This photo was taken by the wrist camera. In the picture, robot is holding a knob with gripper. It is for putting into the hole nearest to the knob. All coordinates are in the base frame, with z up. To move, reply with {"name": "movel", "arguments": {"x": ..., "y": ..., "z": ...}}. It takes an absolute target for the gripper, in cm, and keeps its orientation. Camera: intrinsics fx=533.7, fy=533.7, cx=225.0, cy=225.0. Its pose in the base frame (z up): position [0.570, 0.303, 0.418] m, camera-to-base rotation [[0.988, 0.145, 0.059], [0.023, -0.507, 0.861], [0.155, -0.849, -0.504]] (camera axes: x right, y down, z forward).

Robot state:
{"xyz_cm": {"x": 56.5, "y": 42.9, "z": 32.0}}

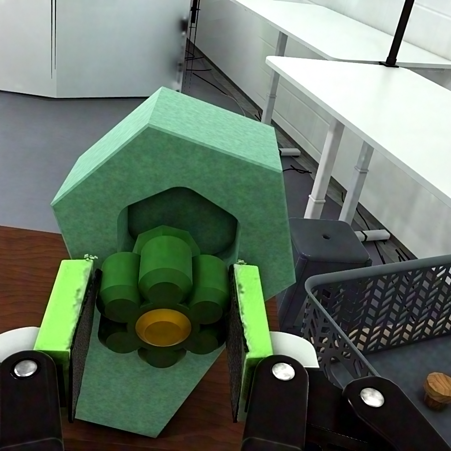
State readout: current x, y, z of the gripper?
{"x": 56.5, "y": 42.9, "z": 32.0}

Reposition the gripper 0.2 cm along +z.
{"name": "movel", "arguments": {"x": 56.5, "y": 42.9, "z": 32.2}}

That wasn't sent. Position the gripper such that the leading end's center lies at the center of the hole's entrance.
{"name": "movel", "arguments": {"x": 56.9, "y": 43.2, "z": 32.1}}
